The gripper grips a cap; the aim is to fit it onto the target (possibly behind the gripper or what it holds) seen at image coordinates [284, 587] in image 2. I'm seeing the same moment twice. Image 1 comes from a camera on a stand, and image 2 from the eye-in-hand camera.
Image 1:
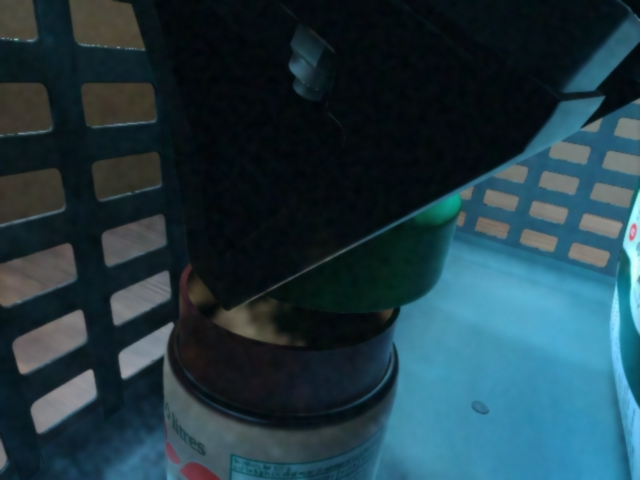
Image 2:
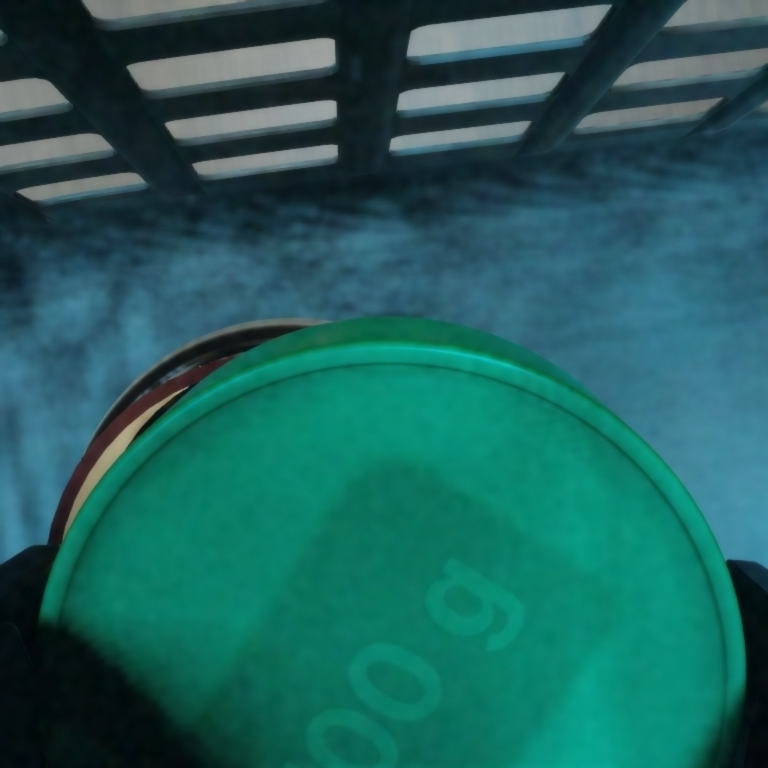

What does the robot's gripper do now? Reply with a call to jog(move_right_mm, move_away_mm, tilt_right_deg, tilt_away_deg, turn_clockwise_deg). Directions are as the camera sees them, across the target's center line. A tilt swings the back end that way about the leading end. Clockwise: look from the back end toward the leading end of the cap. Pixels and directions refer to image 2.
jog(-12.5, 0.1, 4, -4, 0)
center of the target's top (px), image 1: (293, 282)
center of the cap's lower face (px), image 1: (324, 237)
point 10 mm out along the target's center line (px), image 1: (297, 248)
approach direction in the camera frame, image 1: [-0.12, 0.91, 0.39]
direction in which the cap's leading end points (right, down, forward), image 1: [-0.14, 0.86, 0.48]
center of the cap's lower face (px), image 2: (388, 609)
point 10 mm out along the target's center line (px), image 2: (279, 614)
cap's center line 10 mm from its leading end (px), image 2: (389, 649)
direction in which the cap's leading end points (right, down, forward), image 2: [0.00, -0.15, 0.99]
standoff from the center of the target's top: 0.0100 m
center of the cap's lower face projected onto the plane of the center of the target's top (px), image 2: (383, 583)
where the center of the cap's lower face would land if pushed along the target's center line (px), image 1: (320, 268)
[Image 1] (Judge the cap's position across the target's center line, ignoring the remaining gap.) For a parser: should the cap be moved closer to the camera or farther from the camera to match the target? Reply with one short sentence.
It should be moved closer to the camera.
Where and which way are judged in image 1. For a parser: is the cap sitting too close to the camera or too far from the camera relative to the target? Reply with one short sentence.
It is too far from the camera.
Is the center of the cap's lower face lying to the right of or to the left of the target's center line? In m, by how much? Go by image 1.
right, 0.0071 m
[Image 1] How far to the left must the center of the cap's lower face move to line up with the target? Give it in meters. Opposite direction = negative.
0.0071
